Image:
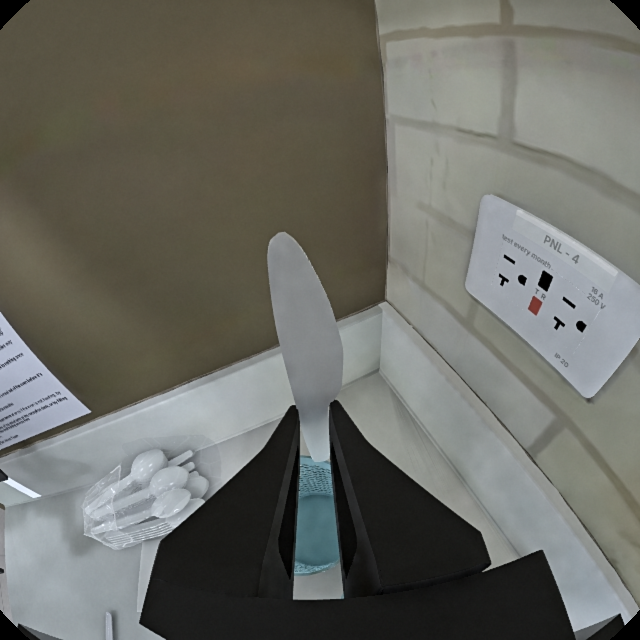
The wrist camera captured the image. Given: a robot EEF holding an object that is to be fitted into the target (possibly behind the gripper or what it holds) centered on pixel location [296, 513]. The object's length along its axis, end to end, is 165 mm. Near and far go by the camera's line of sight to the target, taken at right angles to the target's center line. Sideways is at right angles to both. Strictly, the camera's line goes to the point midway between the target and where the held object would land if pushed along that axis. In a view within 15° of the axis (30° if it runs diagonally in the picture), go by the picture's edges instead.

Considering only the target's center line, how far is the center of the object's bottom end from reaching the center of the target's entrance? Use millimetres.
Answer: Hard to tell when looking along the axis: roughly 16 to 39 mm. A look from the side would help.
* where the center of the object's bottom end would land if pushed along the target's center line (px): [325, 472]
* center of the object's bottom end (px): [321, 460]
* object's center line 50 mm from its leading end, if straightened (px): [310, 427]
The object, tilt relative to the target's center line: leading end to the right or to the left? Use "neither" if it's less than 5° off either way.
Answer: neither
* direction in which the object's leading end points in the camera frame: [0.03, 0.63, 0.77]
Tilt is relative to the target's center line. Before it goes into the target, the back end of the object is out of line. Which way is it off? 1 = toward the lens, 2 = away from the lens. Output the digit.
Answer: 1
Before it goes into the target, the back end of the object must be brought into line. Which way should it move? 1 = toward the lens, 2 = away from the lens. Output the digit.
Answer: 2
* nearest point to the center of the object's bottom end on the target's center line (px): [288, 506]
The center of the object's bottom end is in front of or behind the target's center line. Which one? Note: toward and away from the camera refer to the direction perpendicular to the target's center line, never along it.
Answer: behind
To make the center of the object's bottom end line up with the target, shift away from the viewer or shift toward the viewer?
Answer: toward
